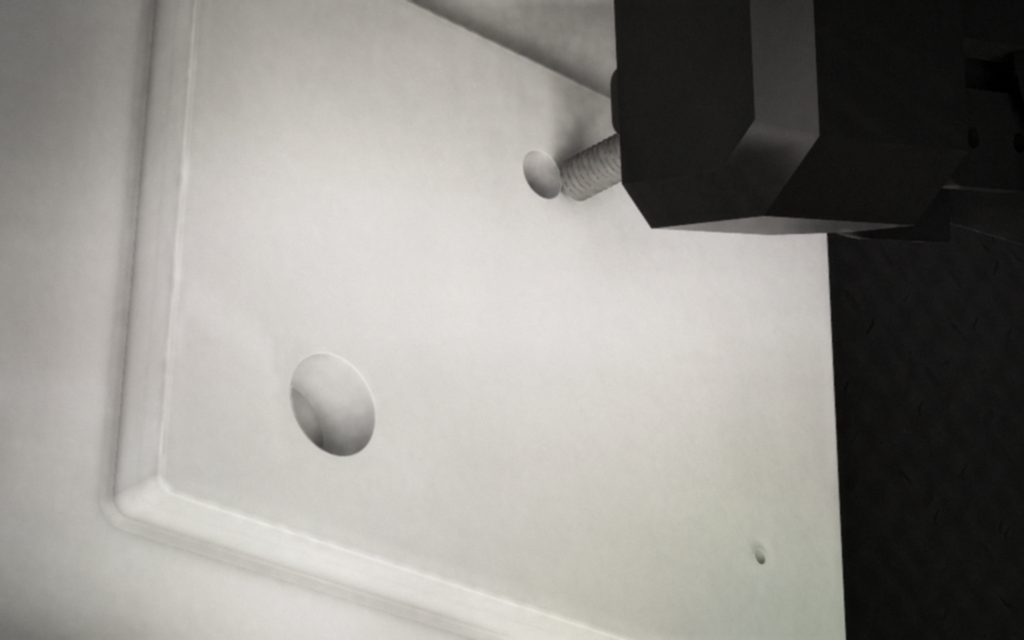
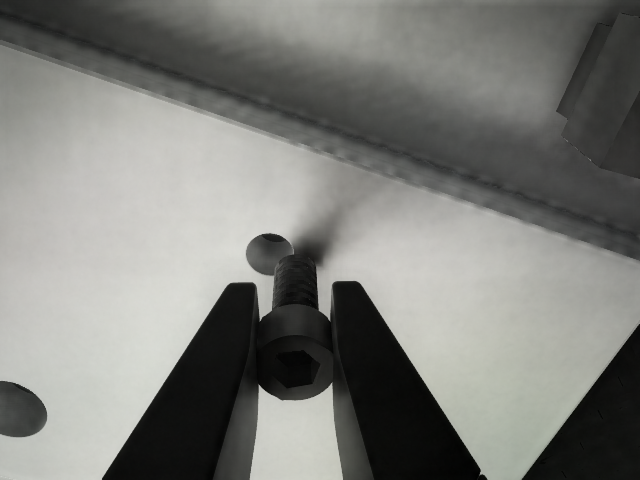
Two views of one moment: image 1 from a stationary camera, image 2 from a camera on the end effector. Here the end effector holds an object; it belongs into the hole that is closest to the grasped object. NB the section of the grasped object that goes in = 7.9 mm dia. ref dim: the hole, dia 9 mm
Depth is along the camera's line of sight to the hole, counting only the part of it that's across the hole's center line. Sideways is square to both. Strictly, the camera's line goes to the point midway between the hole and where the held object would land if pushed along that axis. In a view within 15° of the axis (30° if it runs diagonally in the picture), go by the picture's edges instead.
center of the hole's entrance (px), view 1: (542,174)
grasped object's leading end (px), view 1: (574,180)
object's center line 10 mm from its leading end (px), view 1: (615,159)
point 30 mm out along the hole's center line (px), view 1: (661,109)
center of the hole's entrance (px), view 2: (270,255)
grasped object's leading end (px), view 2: (295,270)
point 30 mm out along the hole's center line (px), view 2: (250,355)
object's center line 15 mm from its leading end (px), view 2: (295,316)
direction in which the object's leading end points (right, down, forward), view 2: [-0.04, -0.46, 0.89]
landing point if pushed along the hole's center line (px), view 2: (296,264)
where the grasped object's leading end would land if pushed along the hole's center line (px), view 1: (565,185)

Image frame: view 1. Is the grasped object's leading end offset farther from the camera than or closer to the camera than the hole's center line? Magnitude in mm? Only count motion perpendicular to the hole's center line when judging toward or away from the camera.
3.9 mm farther

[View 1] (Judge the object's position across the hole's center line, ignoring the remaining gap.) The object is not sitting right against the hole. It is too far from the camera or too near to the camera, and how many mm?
Too far from the camera, by 3.9 mm.

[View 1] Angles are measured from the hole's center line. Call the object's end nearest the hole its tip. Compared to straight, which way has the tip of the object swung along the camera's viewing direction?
Toward the camera

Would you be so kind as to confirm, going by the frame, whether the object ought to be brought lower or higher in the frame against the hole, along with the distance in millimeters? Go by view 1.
Higher, 3.7 mm

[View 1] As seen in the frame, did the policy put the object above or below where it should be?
Below

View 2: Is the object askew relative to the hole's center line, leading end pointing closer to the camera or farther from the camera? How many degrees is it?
1° farther
